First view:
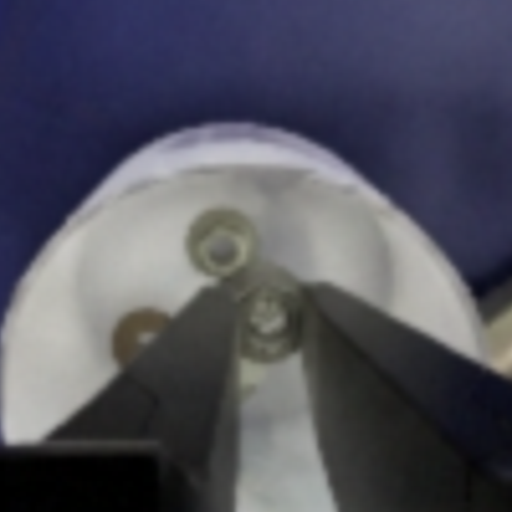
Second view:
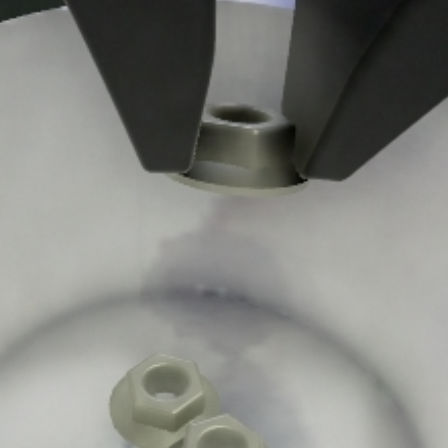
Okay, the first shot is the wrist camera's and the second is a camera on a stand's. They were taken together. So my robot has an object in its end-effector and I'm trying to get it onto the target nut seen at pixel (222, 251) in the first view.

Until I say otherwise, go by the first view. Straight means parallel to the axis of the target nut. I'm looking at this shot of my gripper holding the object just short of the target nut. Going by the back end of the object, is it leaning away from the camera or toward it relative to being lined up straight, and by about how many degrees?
Toward the camera, 14°
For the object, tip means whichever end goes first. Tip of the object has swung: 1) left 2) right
1
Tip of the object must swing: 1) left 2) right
2
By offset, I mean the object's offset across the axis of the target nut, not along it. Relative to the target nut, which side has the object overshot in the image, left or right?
Right
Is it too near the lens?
Yes
